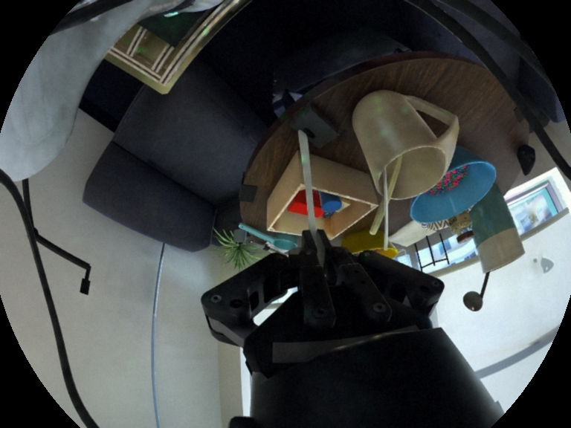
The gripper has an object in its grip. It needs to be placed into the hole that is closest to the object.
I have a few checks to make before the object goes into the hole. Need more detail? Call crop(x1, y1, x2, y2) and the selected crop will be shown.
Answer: crop(240, 100, 340, 200)
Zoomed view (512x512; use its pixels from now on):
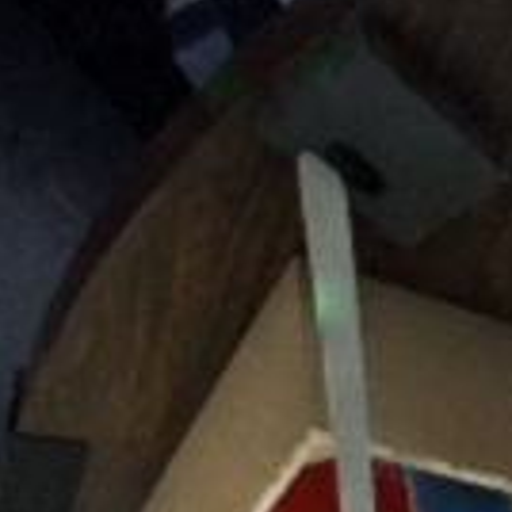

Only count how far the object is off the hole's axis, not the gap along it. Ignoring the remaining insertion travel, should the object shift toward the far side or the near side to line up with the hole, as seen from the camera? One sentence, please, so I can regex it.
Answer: It should shift toward the far side.

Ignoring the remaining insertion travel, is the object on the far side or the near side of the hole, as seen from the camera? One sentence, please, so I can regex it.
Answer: It is on the near side.

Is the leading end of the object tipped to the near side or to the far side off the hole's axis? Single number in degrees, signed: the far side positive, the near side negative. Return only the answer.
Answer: -4

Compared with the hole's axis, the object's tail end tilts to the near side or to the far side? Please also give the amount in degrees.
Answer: Far side, 4 degrees

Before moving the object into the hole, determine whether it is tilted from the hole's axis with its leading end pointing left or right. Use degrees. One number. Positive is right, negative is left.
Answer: 1

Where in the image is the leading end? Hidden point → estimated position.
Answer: (320, 166)

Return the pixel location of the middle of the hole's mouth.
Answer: (355, 170)

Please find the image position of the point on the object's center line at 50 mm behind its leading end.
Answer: (339, 330)

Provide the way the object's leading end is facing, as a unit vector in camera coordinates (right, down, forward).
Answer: [-0.02, -0.89, 0.45]

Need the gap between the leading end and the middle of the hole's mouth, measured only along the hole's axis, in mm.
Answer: 1.4 mm

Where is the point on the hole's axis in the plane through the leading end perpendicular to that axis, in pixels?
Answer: (355, 173)

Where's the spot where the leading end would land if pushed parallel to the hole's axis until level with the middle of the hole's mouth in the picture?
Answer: (319, 162)

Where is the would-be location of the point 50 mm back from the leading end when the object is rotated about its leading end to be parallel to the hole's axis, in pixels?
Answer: (341, 318)

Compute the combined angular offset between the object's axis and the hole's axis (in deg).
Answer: 4 degrees
